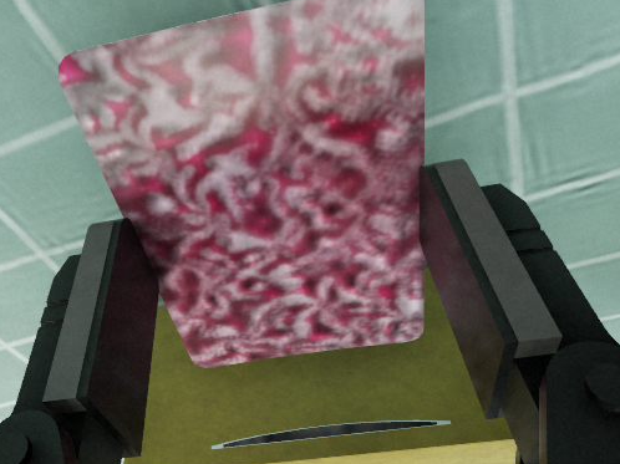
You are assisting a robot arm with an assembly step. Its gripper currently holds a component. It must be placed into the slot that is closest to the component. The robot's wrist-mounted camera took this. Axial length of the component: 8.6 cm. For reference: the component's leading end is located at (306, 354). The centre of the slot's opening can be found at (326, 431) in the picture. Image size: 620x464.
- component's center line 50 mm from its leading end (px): (270, 202)
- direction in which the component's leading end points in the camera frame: [0.22, 0.76, 0.61]
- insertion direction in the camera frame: [0.22, 0.71, 0.67]
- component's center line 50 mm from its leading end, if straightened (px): (273, 215)
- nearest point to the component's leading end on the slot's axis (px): (315, 381)
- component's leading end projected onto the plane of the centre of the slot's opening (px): (318, 405)
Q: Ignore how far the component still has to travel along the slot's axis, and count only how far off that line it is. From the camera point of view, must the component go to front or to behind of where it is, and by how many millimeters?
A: To front, 7.6 mm
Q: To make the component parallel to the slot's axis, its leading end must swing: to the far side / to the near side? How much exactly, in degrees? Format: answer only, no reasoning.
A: far side, 4°
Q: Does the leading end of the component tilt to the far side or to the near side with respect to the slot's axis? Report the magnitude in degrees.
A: near side, 4°
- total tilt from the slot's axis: 4°
